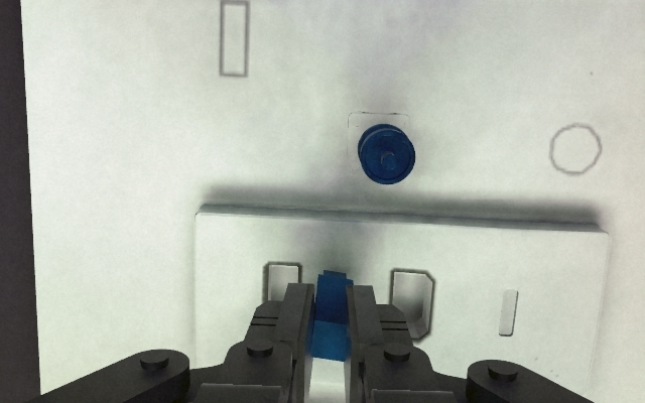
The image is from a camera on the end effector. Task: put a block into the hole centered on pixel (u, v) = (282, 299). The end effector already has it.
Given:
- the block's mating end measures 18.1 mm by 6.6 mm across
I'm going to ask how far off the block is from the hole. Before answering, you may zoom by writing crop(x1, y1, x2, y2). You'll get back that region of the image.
crop(190, 150, 430, 390)
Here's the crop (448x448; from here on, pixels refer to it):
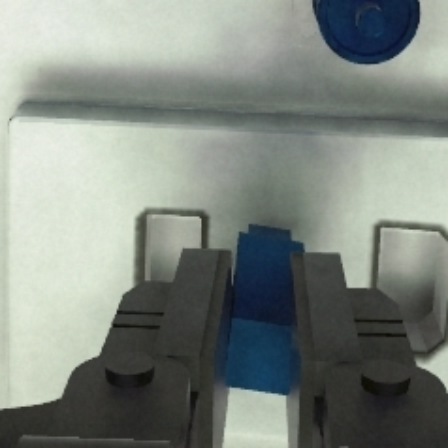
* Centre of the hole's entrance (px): (171, 278)
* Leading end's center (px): (262, 282)
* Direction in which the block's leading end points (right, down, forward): [0.01, -0.21, 0.98]
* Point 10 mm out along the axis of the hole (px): (166, 303)
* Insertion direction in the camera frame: [0.01, -0.21, 0.98]
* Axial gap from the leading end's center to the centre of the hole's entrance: 3.1 mm
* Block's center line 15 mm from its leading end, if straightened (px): (262, 322)
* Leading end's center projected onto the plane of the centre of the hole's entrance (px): (262, 274)
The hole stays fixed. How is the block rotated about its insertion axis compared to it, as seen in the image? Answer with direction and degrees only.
clockwise 4 degrees
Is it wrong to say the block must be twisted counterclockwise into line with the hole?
No
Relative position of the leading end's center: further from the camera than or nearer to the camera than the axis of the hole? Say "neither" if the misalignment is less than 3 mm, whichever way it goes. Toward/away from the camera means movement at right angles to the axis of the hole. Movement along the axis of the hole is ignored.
neither
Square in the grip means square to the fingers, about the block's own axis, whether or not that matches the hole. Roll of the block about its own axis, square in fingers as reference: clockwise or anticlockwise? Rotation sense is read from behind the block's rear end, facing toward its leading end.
Clockwise
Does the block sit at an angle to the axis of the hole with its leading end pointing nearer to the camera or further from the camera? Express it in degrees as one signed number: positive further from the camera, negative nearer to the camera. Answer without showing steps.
0
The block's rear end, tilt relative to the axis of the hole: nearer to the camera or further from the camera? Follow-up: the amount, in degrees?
0°
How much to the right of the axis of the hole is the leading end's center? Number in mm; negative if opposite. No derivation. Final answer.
13.8
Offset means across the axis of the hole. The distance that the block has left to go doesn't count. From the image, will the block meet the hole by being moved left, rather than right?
Yes
